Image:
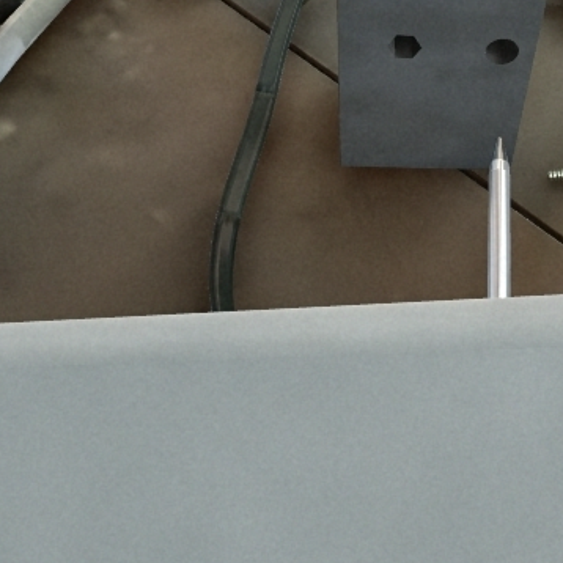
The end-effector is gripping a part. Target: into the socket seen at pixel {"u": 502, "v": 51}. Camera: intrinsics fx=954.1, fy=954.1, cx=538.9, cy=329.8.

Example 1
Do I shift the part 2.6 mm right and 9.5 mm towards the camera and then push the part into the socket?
No. Tilt the part's back end 5° right, pivoting on its leading end. Then make that move, and slide it straight in.
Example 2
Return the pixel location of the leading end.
(499, 138)
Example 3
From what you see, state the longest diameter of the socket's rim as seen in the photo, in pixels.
34
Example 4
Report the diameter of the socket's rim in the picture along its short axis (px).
25
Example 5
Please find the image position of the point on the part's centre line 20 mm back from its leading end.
(499, 218)
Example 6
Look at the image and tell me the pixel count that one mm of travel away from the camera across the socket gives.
3.7
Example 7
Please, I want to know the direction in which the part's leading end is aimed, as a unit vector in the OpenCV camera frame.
[-0.02, -0.87, 0.49]
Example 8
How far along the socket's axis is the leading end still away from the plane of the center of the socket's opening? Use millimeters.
14.6 mm
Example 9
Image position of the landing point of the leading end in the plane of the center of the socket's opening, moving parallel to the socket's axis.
(493, 86)
